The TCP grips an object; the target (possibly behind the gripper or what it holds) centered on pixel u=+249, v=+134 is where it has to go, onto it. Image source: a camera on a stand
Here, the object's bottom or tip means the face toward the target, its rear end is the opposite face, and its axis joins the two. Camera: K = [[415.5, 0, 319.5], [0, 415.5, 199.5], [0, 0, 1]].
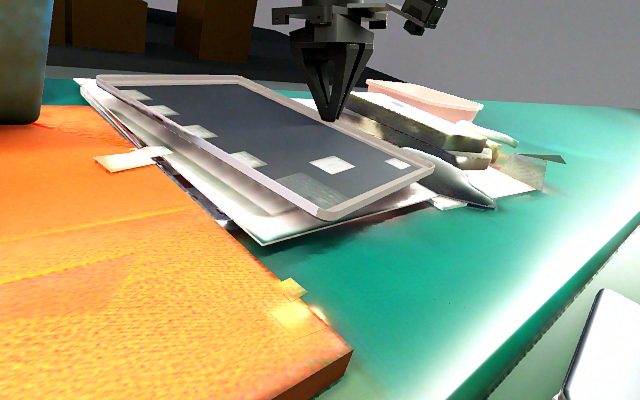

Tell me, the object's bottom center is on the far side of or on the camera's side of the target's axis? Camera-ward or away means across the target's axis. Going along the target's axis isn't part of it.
Camera's side

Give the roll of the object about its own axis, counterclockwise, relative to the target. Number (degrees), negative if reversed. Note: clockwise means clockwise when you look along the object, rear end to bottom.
8.5
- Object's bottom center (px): [266, 130]
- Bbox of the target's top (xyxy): [73, 77, 441, 247]
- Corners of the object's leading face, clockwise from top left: [92, 84], [237, 82], [434, 173], [326, 227]
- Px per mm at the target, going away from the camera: 0.4
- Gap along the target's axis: 15.6 mm
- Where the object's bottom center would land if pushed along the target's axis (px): [263, 146]
